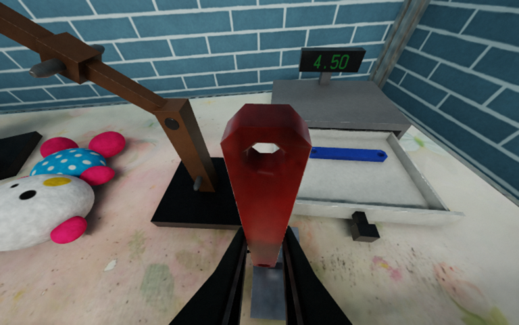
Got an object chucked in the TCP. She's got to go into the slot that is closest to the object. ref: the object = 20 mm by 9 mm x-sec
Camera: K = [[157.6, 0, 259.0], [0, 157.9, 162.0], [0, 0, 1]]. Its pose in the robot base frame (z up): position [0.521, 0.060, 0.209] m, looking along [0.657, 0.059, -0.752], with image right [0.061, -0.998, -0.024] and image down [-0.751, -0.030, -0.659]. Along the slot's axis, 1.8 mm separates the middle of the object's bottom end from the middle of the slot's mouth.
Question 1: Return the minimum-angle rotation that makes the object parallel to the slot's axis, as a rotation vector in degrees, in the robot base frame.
[0, 0, 0]
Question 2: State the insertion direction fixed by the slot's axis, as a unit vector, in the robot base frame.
[0.00, 0.00, -1.00]
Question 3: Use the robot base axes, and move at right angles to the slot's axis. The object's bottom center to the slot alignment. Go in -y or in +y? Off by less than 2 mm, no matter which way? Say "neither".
-y
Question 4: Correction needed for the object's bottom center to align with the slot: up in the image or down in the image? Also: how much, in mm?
down, 1 mm
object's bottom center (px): (264, 261)
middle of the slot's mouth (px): (278, 263)
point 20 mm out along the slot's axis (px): (280, 259)
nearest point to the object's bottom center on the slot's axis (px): (278, 262)
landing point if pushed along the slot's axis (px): (264, 262)
